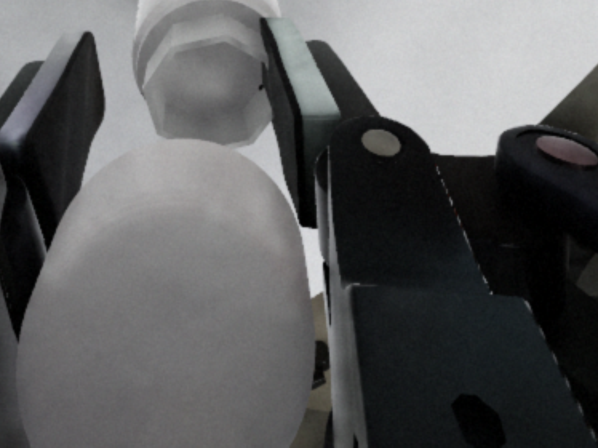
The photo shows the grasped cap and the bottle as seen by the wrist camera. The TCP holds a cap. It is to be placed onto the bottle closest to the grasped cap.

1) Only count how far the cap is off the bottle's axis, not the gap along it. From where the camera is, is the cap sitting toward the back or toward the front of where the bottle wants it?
back
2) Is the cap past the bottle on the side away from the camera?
Yes
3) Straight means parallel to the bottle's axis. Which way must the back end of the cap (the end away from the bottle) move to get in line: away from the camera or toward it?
Away from the camera
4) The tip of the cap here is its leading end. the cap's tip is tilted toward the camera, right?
no
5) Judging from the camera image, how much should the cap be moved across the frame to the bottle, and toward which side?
6.2 mm toward the right
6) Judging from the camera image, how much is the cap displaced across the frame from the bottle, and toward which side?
6.2 mm toward the left
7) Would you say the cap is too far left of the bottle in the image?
Yes
